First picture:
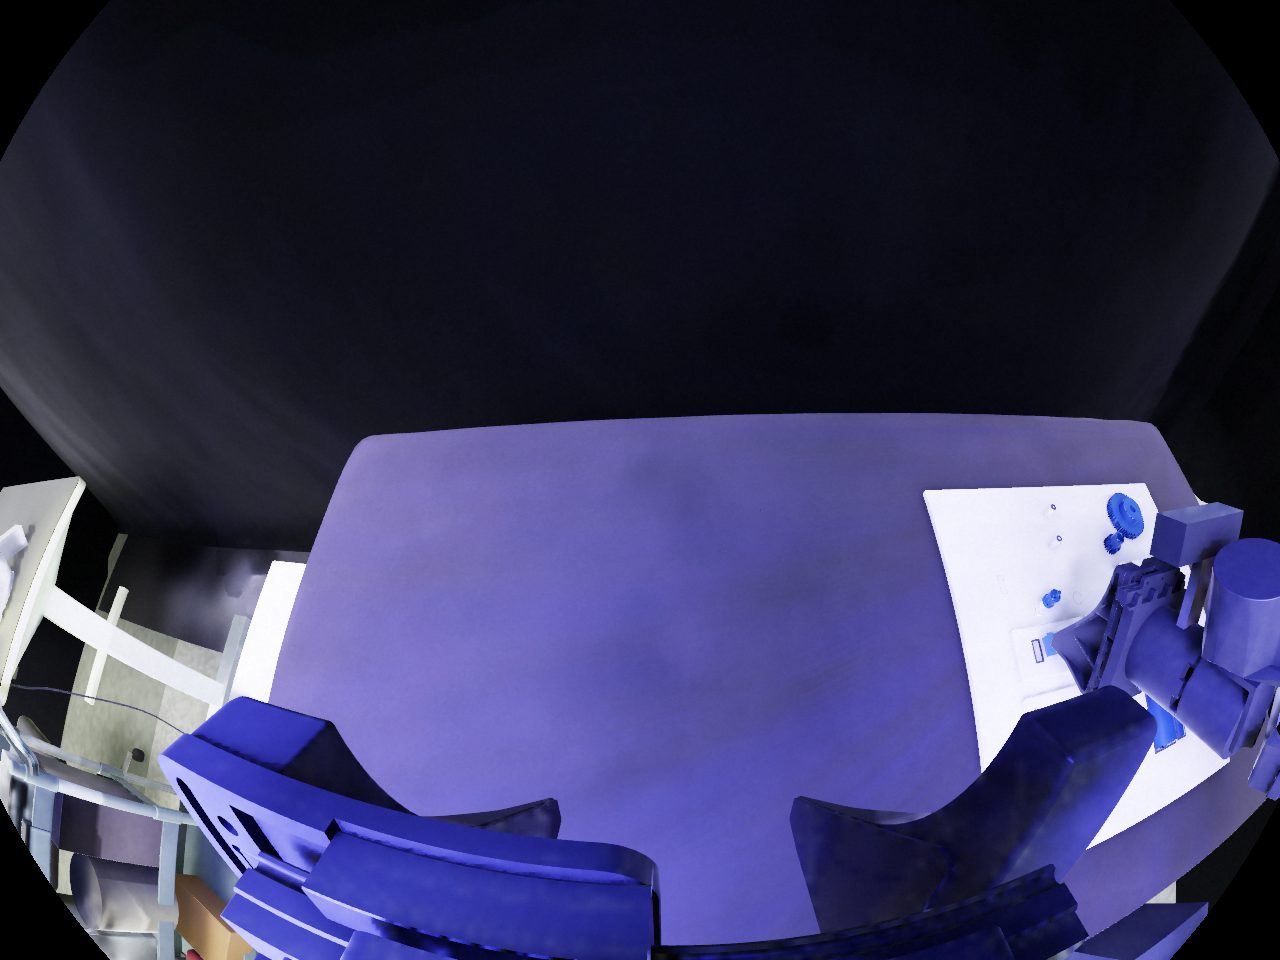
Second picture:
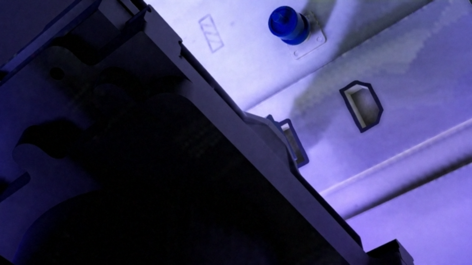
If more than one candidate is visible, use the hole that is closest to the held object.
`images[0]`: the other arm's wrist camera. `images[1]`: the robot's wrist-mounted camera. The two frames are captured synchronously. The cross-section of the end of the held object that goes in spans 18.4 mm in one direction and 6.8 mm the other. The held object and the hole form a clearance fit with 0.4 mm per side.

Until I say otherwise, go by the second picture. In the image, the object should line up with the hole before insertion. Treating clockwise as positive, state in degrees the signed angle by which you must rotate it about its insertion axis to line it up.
+2.8°
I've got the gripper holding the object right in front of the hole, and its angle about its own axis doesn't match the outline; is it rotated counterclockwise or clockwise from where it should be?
It's rotated 2.8° counterclockwise from where it should be.
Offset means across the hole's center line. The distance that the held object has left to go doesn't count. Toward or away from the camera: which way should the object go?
Away from the camera
